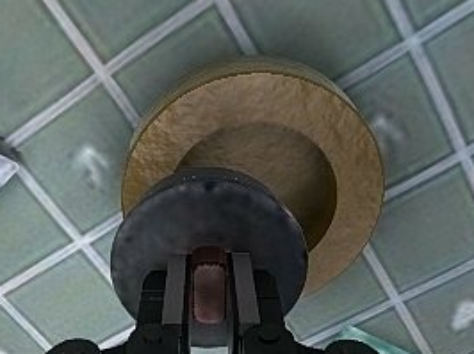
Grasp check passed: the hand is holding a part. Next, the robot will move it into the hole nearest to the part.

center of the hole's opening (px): (251, 203)
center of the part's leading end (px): (207, 244)
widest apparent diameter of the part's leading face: 167 px
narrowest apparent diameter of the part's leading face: 145 px
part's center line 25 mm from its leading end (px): (209, 285)
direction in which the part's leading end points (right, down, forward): [0.02, -0.54, 0.84]
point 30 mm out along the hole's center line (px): (259, 244)
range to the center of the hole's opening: 23.2 cm
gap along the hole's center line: 27 mm
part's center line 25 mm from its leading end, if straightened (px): (209, 285)
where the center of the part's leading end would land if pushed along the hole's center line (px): (205, 207)

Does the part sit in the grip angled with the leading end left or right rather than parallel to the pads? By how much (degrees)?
0°

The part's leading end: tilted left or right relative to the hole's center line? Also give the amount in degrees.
0°
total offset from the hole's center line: 17 mm
